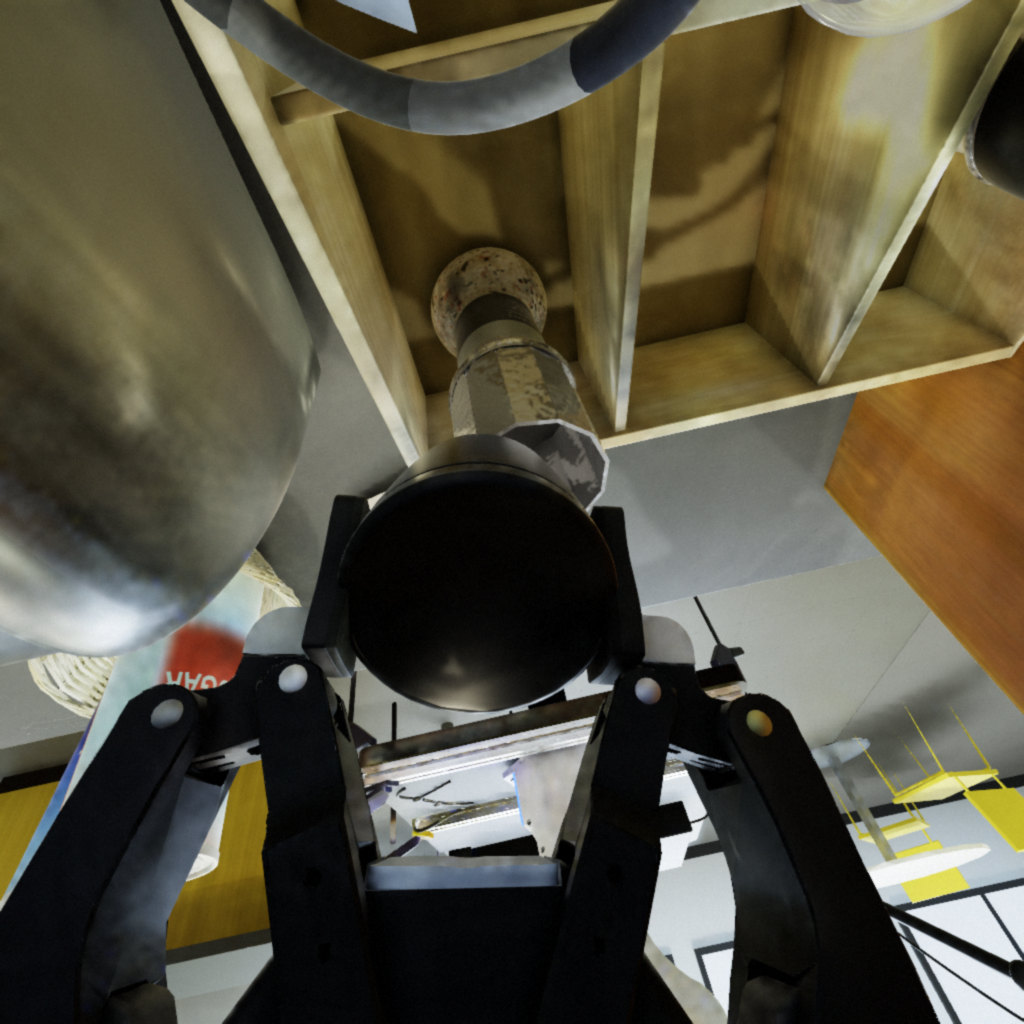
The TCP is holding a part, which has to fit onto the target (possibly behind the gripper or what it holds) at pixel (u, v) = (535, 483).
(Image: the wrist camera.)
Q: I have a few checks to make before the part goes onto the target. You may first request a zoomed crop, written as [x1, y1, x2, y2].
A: [200, 230, 730, 760]
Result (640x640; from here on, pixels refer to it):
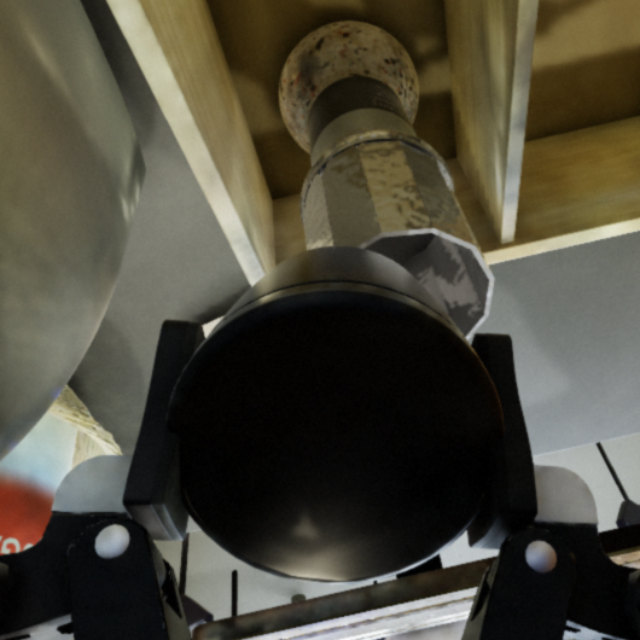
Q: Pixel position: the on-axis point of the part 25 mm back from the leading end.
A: [339, 387]
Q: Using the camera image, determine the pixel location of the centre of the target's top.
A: [404, 306]
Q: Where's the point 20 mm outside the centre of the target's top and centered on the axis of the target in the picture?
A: [419, 359]
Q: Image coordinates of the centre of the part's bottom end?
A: [339, 343]
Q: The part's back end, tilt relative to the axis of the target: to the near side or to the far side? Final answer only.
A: Near side
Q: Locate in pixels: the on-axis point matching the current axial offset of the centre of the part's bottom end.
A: [413, 338]
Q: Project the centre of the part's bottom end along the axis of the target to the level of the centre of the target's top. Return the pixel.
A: [334, 311]
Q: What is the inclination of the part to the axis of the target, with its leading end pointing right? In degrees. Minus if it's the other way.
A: 1
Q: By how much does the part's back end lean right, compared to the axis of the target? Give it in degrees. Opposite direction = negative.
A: -1
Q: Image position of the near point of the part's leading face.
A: [317, 246]
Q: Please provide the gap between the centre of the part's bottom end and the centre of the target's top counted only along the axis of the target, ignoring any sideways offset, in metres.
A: 0.0125
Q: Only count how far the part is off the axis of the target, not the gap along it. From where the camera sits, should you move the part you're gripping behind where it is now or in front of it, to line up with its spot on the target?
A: Behind
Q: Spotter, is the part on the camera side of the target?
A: Yes
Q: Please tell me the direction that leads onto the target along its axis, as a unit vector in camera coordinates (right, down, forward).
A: [-0.15, -0.68, 0.72]
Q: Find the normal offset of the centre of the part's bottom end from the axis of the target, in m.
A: 0.0189
